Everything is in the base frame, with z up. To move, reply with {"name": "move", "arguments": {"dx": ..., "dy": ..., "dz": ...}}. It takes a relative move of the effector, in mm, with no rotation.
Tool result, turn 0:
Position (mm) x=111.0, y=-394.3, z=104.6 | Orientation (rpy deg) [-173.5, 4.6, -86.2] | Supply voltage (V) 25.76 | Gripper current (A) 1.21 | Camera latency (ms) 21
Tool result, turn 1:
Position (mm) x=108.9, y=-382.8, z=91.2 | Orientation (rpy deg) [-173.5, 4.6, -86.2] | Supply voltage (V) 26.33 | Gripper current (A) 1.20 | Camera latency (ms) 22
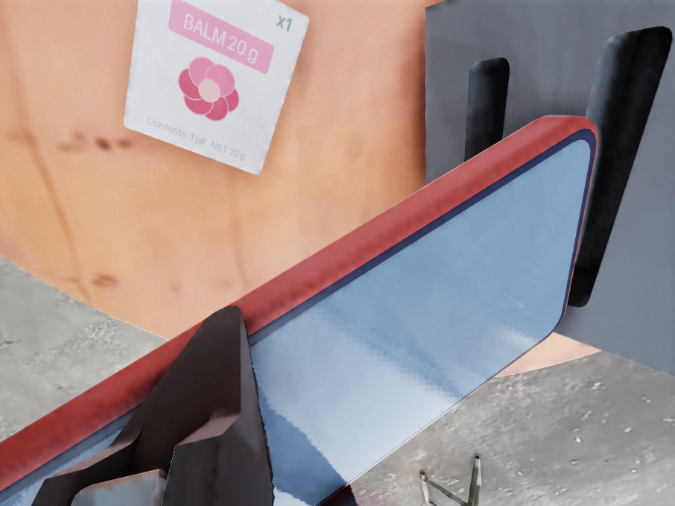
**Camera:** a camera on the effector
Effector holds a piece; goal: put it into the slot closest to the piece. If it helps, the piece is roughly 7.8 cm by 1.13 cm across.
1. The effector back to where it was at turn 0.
{"name": "move", "arguments": {"dx": 2.1, "dy": -11.5, "dz": 13.4}}
